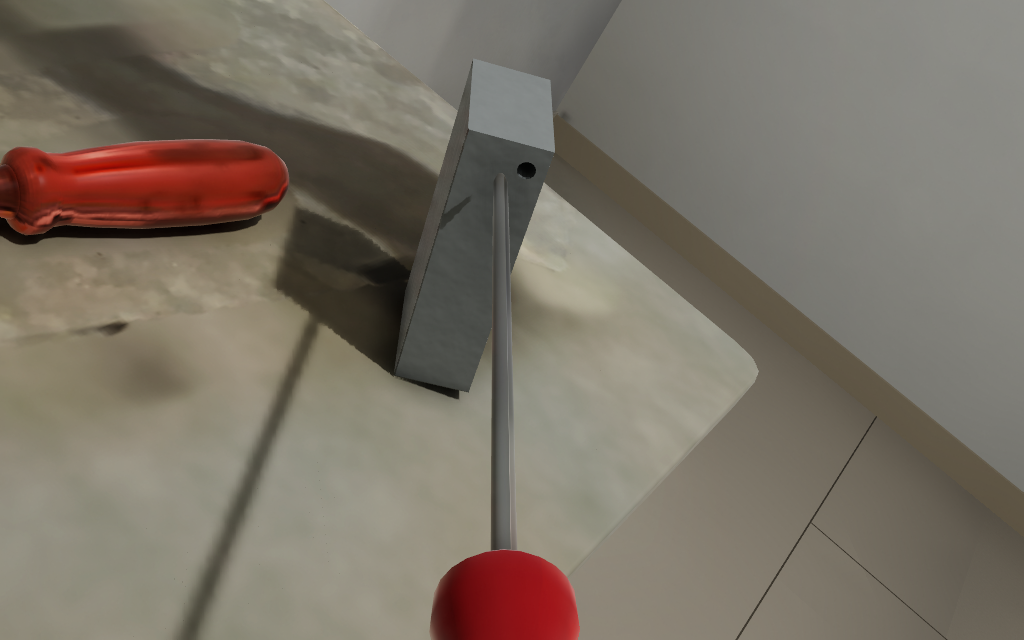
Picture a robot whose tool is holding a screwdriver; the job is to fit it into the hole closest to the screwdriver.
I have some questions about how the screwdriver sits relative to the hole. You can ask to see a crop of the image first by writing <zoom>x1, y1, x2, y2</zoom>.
<zoom>440, 140, 550, 250</zoom>
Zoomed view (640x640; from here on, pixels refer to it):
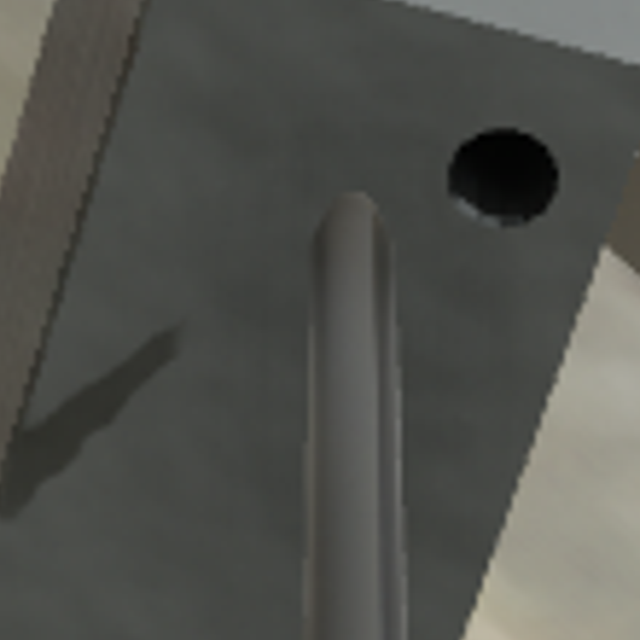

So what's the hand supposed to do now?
Swing the screwdriver's tail end 7° away from the camera, pivoting on its leading end. Move the screwdriver 7.3 mm right. Then slide it straight in.
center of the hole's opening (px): (502, 178)
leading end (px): (351, 201)
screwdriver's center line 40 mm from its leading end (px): (353, 551)
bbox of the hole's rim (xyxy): [447, 128, 557, 228]
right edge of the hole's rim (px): (559, 178)
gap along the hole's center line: 3.1 mm
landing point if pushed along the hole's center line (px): (352, 170)
